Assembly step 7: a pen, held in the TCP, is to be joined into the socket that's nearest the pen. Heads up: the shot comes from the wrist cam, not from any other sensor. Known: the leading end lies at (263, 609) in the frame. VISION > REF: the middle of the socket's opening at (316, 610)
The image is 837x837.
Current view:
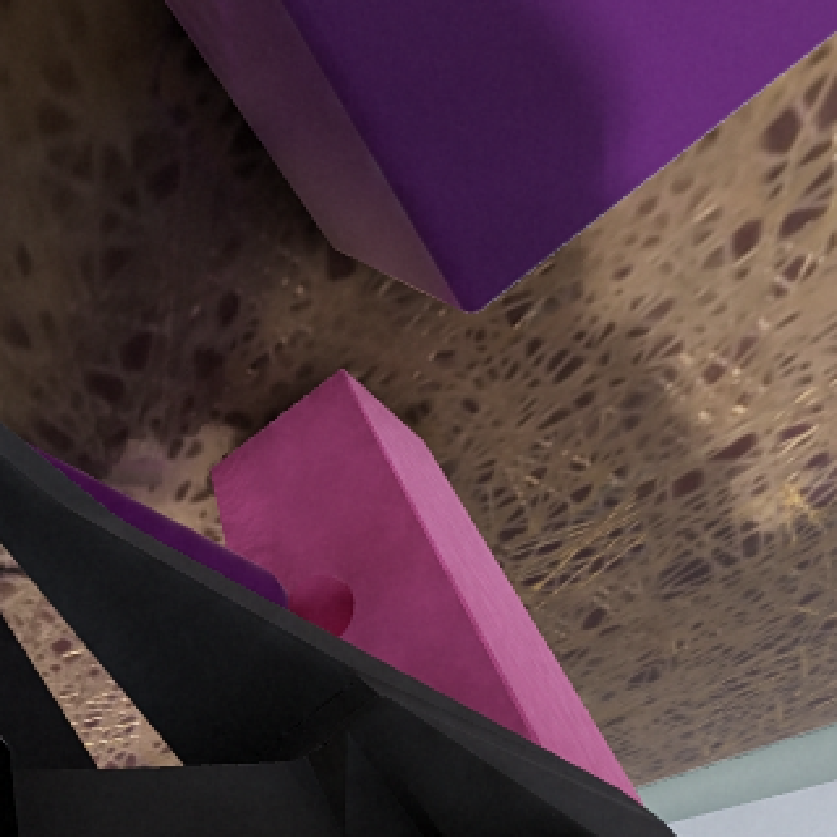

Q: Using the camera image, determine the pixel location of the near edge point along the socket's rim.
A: (347, 627)
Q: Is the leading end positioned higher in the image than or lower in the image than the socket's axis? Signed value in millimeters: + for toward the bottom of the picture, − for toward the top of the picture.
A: 5
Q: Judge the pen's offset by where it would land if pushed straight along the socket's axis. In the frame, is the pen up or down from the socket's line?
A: It's down from the line in the frame.
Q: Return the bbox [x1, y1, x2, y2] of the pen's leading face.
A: [239, 578, 290, 641]
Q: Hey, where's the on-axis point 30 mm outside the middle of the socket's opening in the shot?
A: (206, 543)
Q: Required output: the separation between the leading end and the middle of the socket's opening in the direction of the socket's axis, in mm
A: 12
